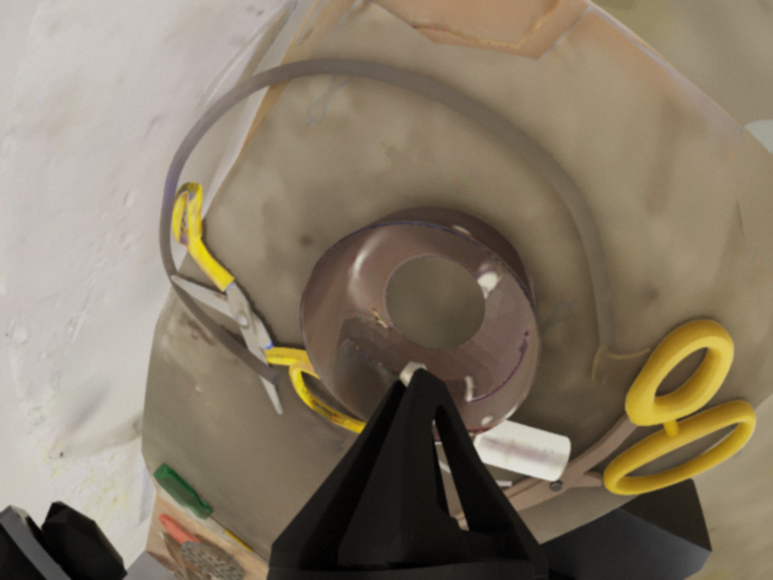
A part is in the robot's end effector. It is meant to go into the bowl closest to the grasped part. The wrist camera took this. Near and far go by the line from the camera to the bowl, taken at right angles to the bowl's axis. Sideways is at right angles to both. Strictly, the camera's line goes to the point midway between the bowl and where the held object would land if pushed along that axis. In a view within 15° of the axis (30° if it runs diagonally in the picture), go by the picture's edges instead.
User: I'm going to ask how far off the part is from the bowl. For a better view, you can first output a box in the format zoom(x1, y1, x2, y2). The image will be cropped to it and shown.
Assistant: zoom(200, 110, 670, 580)
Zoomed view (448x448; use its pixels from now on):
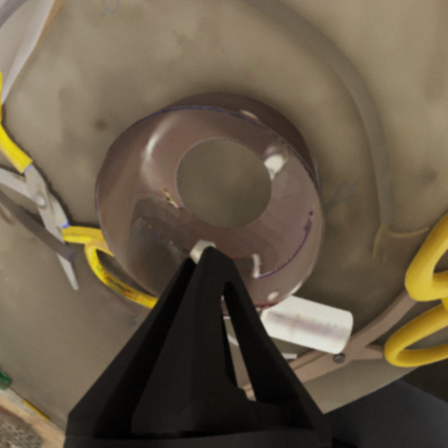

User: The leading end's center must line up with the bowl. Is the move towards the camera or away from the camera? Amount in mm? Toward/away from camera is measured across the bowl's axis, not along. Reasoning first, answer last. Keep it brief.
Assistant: Leading end at (206,250), bowl at (200,228)
Gap along the axis ≈ 12.1 mm
Pushed straight in, it lands at (213,234)
Its miss has a component of 0.1 px away from the camera
Scale that way ≈ 1.9 px/mm
Offset = 0.1 / 1.9 = 0.1 mm
Final answer: towards, 0.1 mm
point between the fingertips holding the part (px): (208,259)
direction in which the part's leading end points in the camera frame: [0.34, -0.36, 0.87]
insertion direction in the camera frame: [0.33, -0.37, 0.87]
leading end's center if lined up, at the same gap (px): (192,243)
